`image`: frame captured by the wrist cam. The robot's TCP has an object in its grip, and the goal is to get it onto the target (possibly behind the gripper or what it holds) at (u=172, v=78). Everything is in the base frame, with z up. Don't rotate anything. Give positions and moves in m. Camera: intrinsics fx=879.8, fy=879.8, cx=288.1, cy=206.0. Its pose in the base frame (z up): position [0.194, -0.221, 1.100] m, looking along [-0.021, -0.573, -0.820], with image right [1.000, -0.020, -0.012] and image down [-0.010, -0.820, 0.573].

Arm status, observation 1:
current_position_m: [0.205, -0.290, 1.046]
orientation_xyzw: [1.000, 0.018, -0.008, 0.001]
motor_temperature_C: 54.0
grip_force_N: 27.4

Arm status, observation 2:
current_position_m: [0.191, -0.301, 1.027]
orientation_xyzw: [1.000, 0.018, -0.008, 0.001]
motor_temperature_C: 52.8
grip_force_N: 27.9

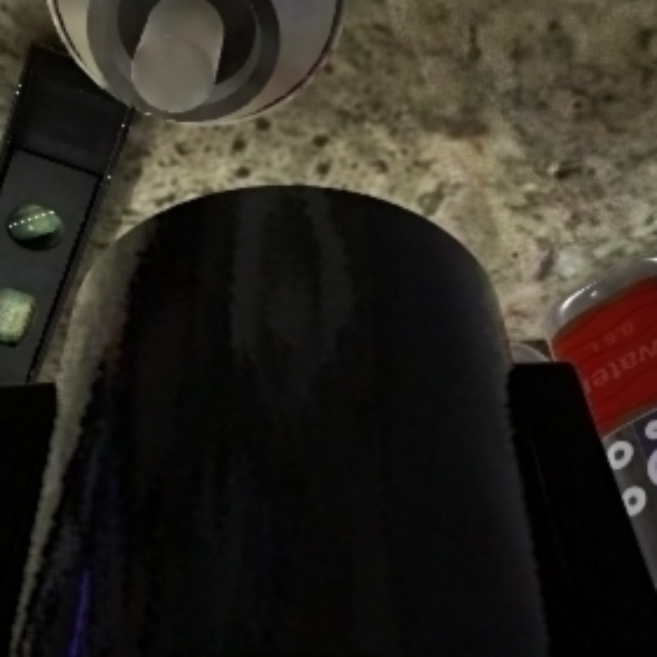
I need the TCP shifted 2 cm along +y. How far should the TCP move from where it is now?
[0.000, 0.020, 0.000]
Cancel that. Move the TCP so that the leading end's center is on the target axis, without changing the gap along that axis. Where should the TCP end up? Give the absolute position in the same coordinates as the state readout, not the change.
[0.175, -0.281, 1.027]
